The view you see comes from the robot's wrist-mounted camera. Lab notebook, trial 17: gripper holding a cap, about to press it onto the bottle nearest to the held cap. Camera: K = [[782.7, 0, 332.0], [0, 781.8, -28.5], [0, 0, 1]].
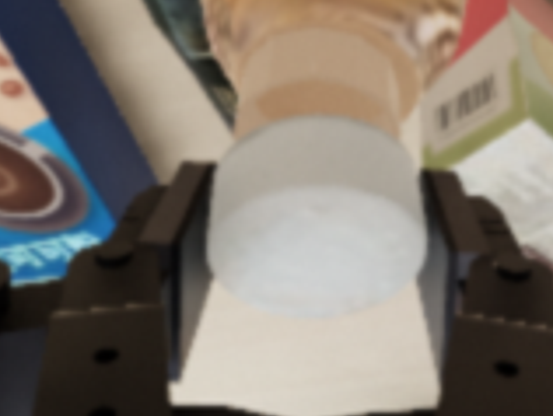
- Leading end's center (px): (315, 183)
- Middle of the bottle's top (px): (316, 136)
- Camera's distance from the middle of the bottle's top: 15.8 cm
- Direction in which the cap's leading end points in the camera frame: [-0.04, -0.59, 0.81]

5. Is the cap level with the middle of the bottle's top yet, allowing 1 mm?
No
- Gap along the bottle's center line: 8.7 mm
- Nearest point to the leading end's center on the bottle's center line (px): (313, 170)
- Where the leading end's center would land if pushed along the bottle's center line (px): (318, 148)

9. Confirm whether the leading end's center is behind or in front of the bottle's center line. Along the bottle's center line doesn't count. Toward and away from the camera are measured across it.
Behind

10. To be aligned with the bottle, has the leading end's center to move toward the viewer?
Yes

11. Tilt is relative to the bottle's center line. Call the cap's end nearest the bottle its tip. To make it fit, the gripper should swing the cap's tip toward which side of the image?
Right

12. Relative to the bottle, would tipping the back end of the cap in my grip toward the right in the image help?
No
